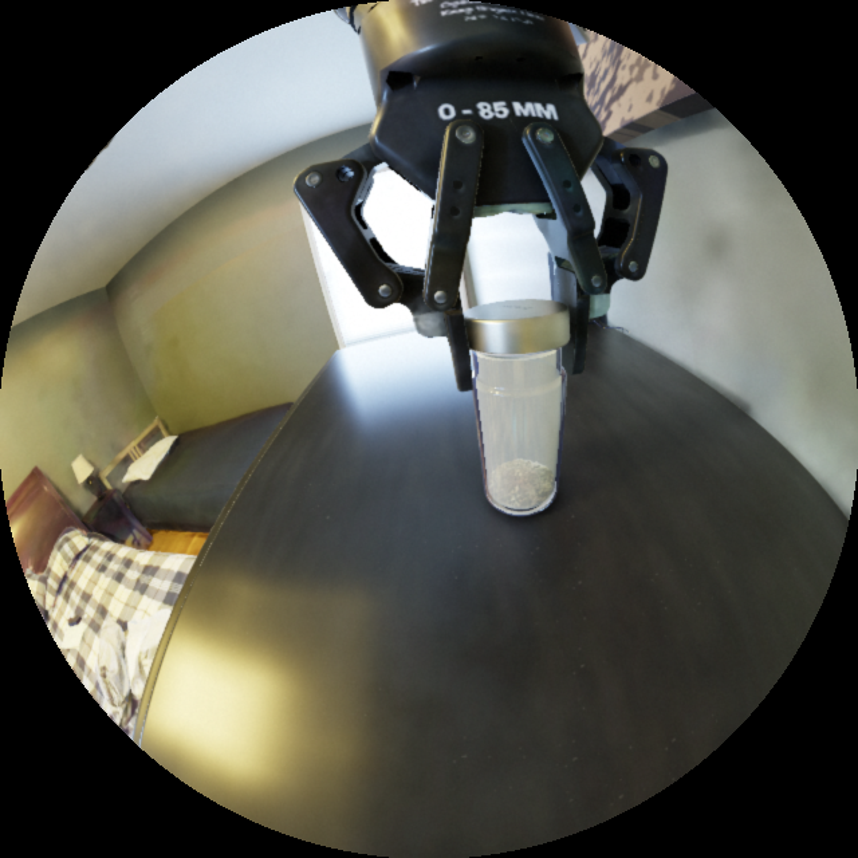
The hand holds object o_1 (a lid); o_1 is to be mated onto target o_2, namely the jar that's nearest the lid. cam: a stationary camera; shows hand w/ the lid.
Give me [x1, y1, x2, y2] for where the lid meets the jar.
[450, 280, 620, 450]
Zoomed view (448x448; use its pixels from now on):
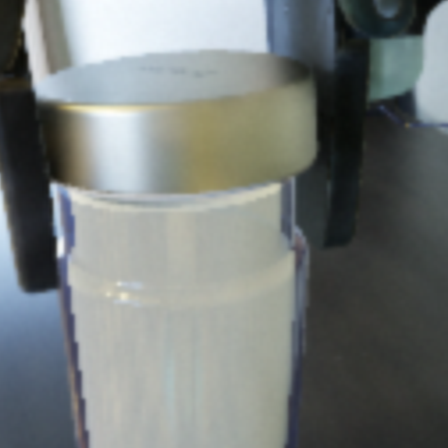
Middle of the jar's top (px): (179, 235)
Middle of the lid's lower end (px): (178, 154)
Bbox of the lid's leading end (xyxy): [42, 120, 316, 201]
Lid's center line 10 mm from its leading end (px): (172, 94)
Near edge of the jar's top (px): (181, 292)
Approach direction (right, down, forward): [0.19, 0.82, 0.53]
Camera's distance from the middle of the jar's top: 13.5 cm
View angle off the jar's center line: 67 degrees
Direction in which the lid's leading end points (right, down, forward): [0.20, 0.83, 0.52]
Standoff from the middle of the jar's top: 15 mm
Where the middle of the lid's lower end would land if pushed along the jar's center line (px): (185, 236)
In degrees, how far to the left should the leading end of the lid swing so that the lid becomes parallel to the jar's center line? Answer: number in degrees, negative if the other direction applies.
1
